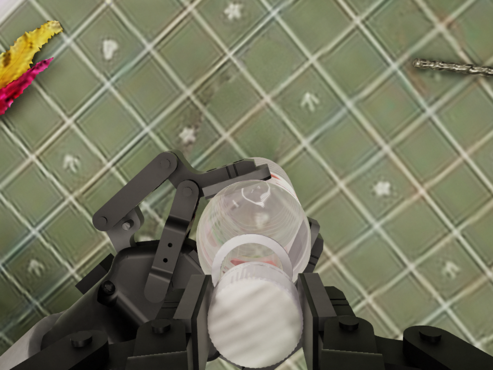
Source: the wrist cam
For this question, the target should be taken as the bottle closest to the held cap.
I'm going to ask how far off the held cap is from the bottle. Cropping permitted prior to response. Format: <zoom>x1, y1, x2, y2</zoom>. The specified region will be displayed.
<zoom>170, 160, 380, 370</zoom>
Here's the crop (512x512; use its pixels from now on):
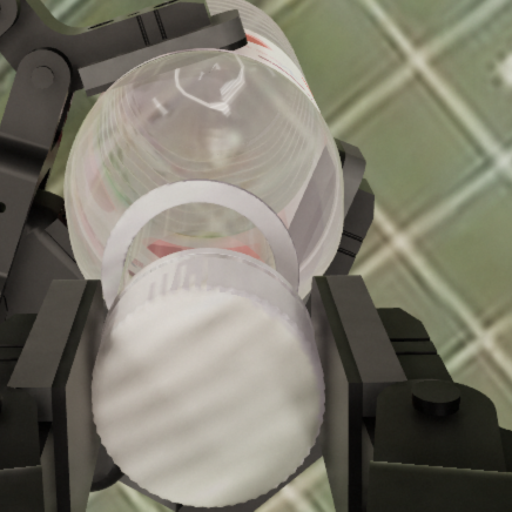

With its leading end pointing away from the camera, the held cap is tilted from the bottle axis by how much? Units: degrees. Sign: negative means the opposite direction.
-0.2

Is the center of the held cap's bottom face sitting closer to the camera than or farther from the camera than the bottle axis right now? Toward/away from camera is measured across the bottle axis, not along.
Farther

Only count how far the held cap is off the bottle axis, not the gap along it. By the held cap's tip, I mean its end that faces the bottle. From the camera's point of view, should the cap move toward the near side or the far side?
Toward the near side.
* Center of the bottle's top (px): (200, 277)
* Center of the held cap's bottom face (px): (208, 350)
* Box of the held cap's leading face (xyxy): [101, 247, 315, 450]
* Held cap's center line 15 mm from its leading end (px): (207, 398)
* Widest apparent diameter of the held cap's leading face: 215 px
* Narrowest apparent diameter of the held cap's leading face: 202 px
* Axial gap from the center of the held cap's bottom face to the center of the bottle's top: 23.9 mm
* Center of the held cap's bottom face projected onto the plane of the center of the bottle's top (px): (209, 291)
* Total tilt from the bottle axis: 0.2°
